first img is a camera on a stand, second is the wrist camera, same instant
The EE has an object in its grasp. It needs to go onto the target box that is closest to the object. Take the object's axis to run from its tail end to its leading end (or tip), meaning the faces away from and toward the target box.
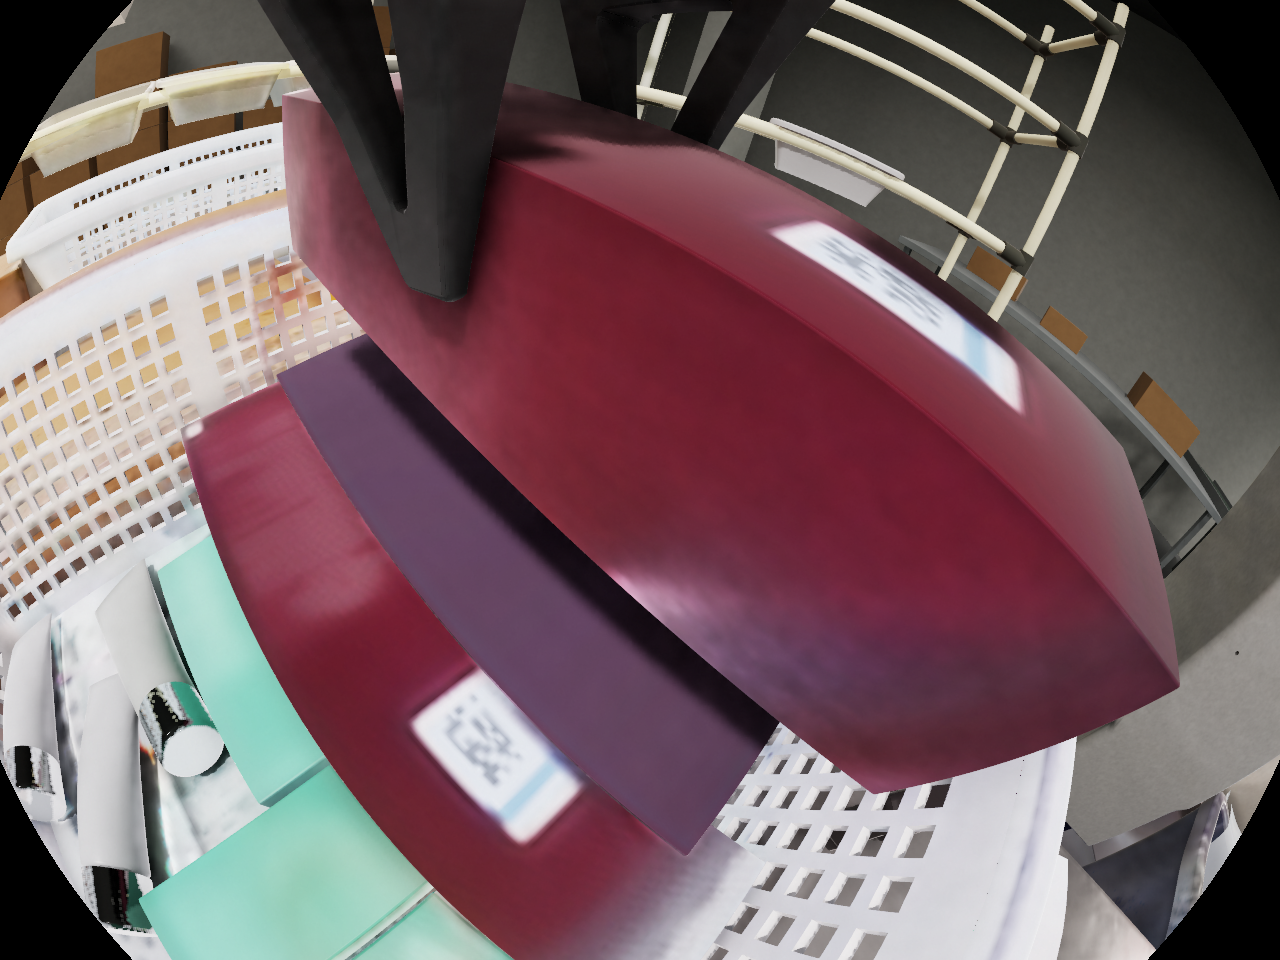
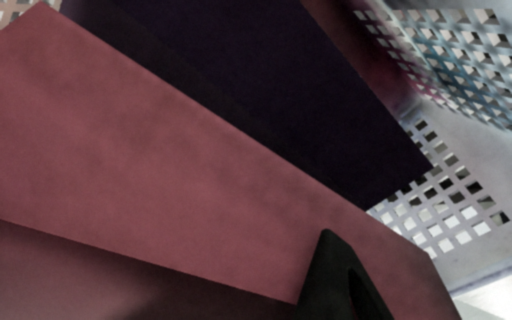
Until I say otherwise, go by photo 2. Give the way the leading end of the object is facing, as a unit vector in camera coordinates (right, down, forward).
[-0.07, -0.71, 0.70]
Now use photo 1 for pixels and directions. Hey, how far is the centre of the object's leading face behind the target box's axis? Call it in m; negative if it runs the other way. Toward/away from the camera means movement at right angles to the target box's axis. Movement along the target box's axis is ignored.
0.000
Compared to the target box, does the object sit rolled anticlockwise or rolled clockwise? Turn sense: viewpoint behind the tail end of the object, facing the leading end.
Anticlockwise
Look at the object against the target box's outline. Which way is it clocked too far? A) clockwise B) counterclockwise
B
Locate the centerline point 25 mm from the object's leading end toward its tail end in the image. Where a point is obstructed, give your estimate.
(559, 272)
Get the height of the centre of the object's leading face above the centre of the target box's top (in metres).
0.048
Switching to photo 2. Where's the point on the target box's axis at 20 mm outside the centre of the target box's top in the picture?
(236, 177)
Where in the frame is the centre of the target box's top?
(236, 155)
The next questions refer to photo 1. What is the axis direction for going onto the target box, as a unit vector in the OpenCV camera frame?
[-0.24, 0.69, 0.68]
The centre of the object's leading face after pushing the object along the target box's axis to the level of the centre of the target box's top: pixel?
(525, 501)
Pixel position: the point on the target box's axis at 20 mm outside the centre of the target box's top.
(459, 449)
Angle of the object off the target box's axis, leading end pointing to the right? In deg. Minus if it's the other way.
0
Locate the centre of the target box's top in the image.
(460, 499)
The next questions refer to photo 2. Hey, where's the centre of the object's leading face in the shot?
(278, 211)
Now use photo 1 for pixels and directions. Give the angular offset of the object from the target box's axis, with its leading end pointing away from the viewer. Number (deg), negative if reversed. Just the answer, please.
6
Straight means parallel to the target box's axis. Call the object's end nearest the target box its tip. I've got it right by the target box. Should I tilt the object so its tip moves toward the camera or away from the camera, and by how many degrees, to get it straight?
Tip toward the camera, 6°
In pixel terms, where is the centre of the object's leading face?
(543, 366)
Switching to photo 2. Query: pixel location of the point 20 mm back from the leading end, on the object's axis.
(283, 250)
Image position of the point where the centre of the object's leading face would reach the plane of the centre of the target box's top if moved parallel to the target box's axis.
(268, 150)
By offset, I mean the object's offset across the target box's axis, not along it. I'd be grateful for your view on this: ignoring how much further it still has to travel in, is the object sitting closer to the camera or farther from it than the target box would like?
closer
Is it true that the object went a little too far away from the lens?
No
